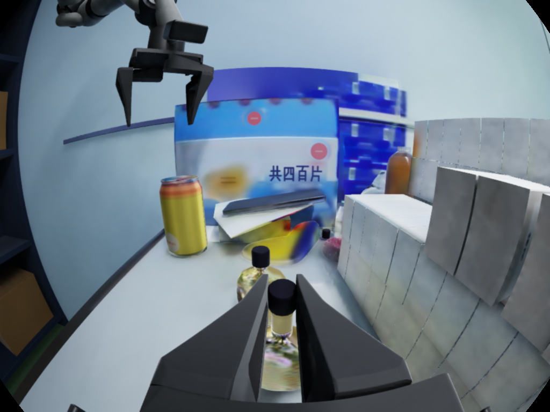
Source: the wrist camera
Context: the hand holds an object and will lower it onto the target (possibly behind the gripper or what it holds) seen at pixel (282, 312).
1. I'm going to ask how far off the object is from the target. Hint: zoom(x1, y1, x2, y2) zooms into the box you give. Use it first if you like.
zoom(240, 250, 340, 350)
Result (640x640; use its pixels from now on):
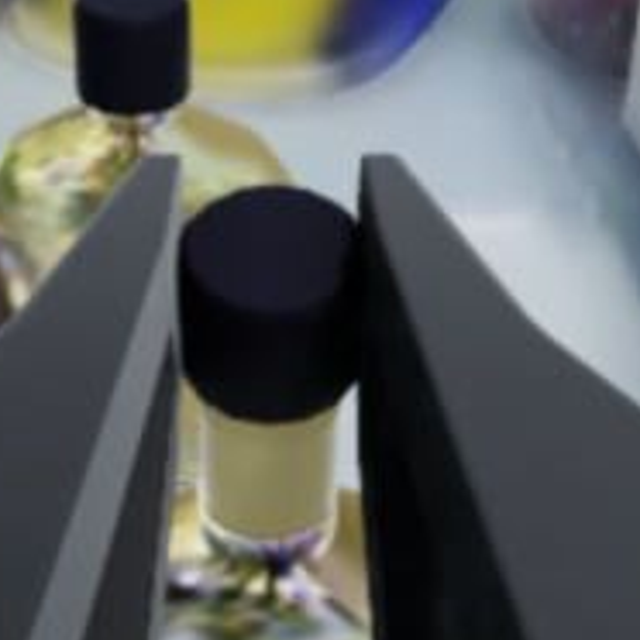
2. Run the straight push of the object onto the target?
Not yet. Swing the object's back end 11.4° away from the viewer, pivoting on its bottom. Shift the object 1.9 mm toward the viewer. Then push it straight on.
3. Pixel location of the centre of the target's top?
(270, 398)
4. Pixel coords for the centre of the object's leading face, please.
(271, 355)
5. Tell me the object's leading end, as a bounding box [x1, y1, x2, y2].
[179, 287, 364, 429]
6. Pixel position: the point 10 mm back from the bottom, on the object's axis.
(272, 278)
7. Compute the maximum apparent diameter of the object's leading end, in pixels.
185
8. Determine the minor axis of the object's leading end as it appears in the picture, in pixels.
140
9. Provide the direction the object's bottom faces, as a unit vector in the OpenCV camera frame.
[0.01, 0.89, 0.45]
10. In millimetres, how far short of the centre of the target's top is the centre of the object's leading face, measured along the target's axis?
3.2 mm
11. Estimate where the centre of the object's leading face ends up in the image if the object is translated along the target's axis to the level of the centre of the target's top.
(271, 383)
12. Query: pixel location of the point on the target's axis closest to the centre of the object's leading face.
(270, 370)
